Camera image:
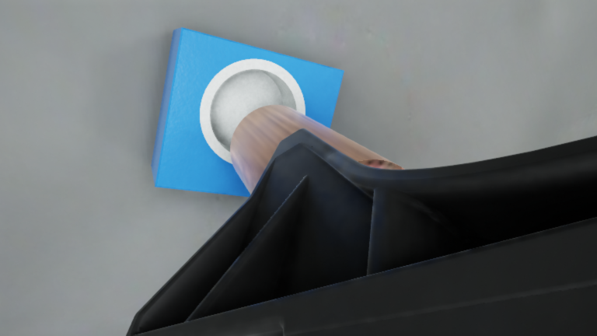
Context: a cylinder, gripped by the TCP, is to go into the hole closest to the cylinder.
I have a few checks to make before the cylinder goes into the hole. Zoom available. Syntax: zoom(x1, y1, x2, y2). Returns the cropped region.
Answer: zoom(130, 20, 380, 270)
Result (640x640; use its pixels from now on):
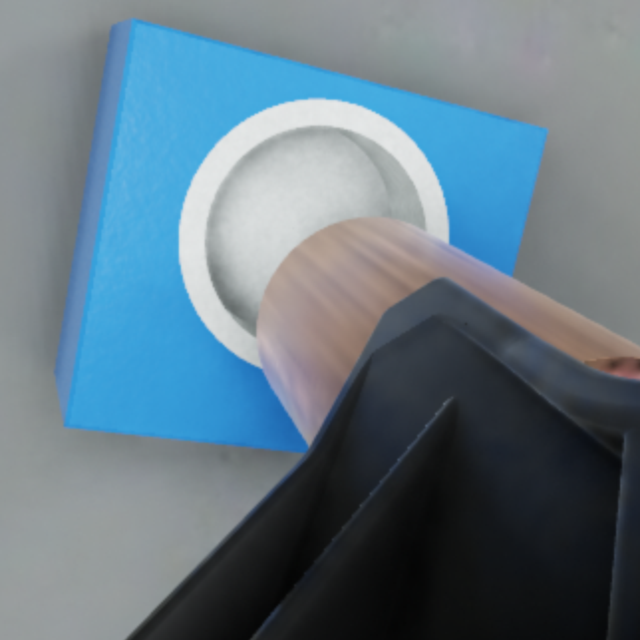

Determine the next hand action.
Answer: Swing the cylinder's rear end 2.1 deg right, pivoting on its leading end. Move the cylinder 7 mm left and 16 mm up in the image. Then guide it straight in.

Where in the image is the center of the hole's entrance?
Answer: (320, 243)

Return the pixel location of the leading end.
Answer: (367, 327)

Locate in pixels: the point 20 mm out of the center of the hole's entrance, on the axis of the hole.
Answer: (350, 260)

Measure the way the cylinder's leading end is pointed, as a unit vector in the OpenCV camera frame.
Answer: [-0.33, -0.30, 0.89]

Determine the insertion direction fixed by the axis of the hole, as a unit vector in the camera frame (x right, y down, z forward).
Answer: [-0.37, -0.27, 0.89]

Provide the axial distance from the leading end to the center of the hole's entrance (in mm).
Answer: 8

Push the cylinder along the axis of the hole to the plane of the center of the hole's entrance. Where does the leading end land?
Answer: (355, 319)
